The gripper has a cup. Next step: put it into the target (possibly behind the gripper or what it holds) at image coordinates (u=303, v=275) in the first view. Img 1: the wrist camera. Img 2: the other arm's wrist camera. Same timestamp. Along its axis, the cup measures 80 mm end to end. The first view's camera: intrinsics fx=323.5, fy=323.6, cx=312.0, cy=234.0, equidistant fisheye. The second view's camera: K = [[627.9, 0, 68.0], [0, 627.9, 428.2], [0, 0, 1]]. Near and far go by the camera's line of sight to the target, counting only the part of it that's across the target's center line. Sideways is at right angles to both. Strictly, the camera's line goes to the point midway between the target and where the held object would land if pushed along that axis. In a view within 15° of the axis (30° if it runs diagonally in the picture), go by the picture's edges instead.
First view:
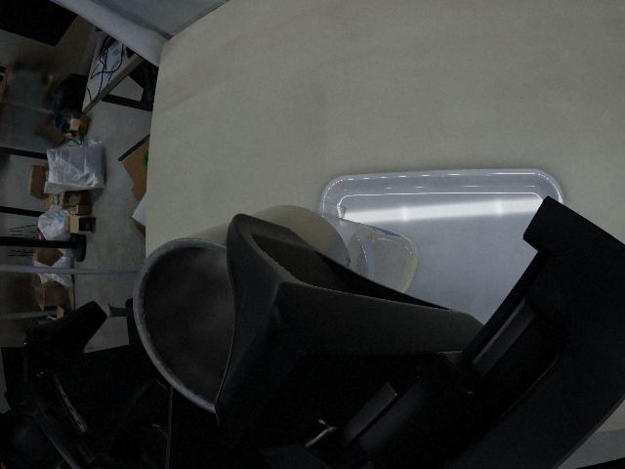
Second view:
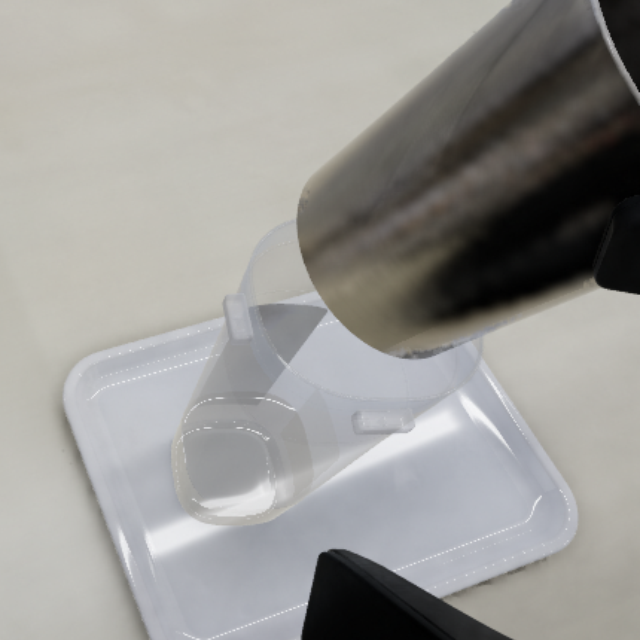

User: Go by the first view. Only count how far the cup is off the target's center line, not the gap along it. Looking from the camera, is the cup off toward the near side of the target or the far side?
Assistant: Near side

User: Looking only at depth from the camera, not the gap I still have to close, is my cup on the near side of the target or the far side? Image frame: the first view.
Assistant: It's on the near side.

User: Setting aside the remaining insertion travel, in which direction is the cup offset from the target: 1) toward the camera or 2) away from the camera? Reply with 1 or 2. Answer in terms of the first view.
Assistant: 1

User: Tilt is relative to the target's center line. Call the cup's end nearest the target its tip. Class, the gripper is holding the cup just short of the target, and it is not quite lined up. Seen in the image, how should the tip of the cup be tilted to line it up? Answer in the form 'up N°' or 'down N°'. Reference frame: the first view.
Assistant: down 16°

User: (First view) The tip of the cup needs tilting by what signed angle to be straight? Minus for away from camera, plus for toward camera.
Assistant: +12°

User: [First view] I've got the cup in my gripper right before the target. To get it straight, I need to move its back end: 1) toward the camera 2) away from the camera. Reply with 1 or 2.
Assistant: 2

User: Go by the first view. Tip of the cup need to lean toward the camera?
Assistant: Yes

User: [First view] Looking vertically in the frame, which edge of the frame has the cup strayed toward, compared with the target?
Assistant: The top edge

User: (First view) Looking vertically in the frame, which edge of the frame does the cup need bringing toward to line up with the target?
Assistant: The bottom edge

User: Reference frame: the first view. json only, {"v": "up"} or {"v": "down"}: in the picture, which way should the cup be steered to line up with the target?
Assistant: {"v": "down"}
